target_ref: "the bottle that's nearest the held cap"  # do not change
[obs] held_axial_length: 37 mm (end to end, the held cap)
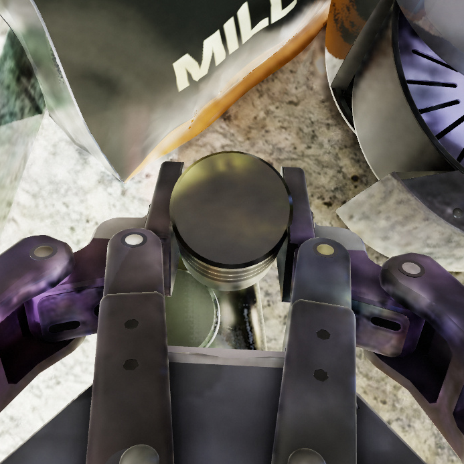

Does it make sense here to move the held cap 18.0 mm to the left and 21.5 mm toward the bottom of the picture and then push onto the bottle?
Not yet. Tilt the held cap's rear end 4 degrees toward the bottom of the picture, pivoting on its leading end. Then make that move, and guide it straight on.
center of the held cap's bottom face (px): (228, 242)
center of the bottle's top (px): (170, 312)
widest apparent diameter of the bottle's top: 90 px
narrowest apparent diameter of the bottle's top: 86 px
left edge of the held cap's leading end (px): (179, 242)
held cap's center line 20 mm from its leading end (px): (229, 225)
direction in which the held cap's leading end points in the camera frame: [-0.03, 0.29, 0.96]
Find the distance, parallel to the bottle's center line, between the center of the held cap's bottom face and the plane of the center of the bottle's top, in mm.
Unclear from nearly end-on: about 0 to 9 mm. A look from the side would settle it.
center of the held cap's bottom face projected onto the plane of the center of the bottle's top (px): (227, 245)
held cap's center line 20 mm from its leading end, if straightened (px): (230, 229)
